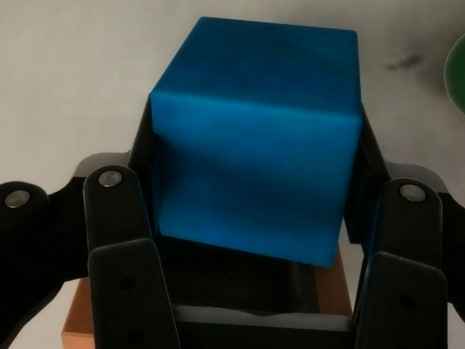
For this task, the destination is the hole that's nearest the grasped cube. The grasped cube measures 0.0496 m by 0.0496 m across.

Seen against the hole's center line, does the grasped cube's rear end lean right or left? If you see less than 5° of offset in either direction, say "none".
none
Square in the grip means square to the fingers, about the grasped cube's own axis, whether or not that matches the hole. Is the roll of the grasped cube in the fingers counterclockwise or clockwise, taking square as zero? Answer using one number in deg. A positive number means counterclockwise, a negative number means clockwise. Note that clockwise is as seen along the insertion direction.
-10.1
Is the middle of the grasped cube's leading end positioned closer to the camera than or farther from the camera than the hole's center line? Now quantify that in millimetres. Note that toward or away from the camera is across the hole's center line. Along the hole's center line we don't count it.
4.3 mm farther
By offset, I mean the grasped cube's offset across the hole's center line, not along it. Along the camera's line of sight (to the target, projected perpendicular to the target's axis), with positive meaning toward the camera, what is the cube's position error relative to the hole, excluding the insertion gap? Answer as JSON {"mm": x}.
{"mm": -4.3}
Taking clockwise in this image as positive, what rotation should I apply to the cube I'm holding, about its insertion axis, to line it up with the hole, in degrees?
-9.6°
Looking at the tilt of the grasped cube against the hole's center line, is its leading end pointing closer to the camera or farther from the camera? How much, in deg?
0.5° closer
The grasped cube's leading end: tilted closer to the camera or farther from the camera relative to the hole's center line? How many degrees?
0.5° closer
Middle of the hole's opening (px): [215, 235]
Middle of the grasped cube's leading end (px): [255, 193]
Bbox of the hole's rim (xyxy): [120, 177, 303, 314]
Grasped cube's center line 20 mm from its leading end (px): [259, 144]
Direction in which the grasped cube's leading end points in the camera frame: [0.01, 0.86, 0.51]
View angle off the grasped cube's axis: 47.2°
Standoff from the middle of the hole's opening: 16.6 mm
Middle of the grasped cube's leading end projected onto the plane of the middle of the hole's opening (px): [252, 229]
